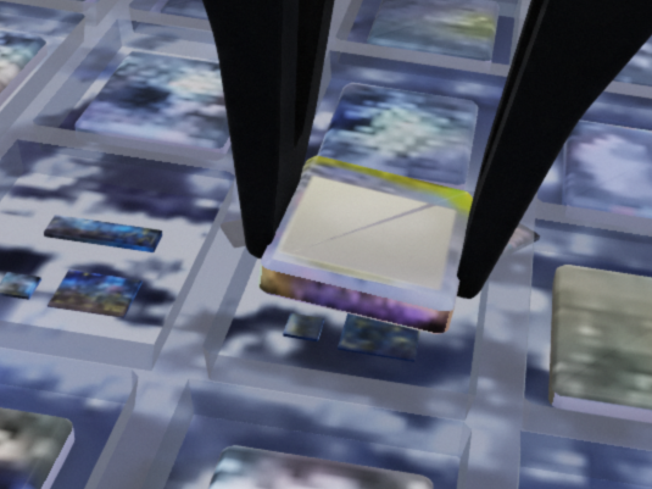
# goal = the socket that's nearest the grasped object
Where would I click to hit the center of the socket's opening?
(364, 275)

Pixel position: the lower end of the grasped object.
(370, 254)

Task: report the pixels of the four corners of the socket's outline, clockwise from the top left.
(274, 178), (497, 212), (476, 395), (199, 351)

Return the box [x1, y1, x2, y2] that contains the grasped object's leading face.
[254, 181, 469, 340]

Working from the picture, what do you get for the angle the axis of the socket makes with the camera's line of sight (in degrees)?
56 degrees

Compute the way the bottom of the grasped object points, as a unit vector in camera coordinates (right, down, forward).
[-0.19, 0.75, 0.63]

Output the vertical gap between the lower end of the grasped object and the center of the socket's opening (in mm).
3 mm

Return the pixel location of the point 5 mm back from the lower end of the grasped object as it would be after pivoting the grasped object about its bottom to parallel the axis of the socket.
(373, 225)

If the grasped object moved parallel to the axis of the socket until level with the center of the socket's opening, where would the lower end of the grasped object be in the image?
(368, 273)

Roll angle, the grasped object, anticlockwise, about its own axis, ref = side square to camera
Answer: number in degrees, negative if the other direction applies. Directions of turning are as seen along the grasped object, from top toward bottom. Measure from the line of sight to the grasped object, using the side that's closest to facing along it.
-3

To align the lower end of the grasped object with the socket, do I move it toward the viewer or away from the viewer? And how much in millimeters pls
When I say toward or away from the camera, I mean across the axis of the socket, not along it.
Toward, 1 mm

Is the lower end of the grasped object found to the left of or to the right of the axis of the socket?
Right

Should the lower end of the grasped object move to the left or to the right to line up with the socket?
Left

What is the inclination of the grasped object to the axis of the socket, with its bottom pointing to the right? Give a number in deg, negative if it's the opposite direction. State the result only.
-5

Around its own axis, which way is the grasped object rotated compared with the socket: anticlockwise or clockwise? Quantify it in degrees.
Clockwise, 1 degree
